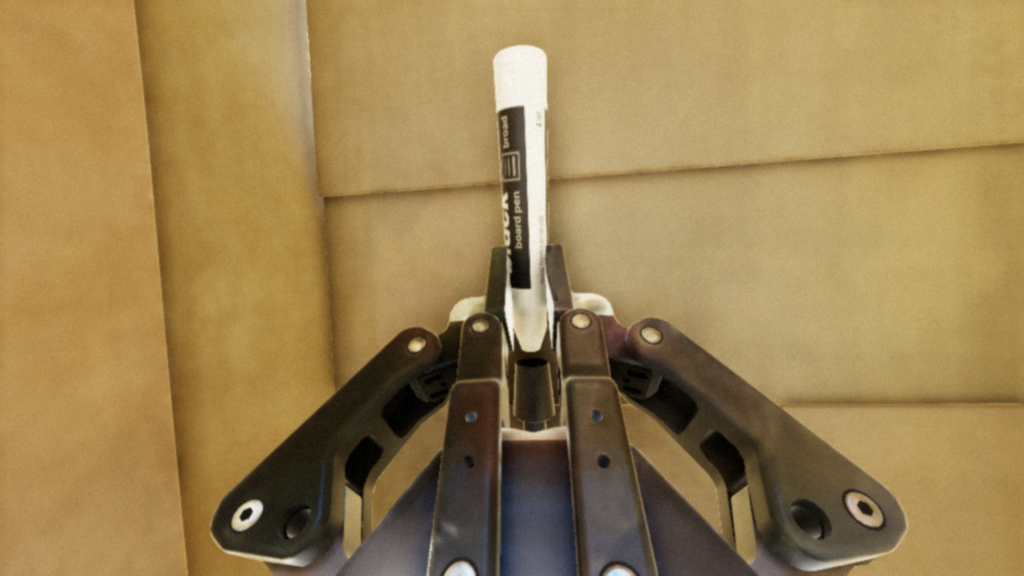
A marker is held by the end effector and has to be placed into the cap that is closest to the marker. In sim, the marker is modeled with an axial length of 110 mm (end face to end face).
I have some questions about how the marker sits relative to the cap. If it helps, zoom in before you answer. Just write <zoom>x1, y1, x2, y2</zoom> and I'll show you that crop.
<zoom>450, 250, 610, 410</zoom>
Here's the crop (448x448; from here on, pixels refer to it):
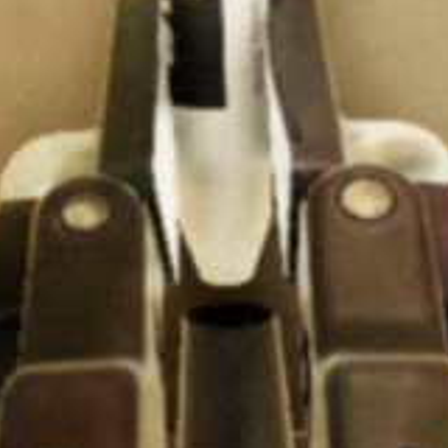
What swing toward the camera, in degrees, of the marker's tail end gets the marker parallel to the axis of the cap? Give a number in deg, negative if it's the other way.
-12.2
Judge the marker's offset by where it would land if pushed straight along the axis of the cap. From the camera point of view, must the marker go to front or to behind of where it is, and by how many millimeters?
To behind, 4 mm
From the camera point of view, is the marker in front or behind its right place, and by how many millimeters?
In front, 4 mm
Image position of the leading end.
[226, 274]
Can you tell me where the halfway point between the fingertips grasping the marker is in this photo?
[216, 38]
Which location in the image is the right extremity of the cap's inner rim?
[275, 315]
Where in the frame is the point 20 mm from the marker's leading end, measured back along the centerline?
[221, 150]
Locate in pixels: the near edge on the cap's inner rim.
[230, 329]
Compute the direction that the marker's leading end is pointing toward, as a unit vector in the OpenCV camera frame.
[0.05, 0.97, 0.25]
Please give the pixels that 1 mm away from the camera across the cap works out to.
1.7
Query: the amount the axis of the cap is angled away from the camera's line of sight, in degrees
74.7
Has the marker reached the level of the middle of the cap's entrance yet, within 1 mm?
No
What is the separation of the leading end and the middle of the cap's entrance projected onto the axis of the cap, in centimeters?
0.8
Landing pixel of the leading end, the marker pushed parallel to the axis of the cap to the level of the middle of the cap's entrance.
[228, 322]
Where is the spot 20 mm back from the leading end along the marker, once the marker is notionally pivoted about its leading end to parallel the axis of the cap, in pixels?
[221, 144]
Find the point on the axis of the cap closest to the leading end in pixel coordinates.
[227, 268]
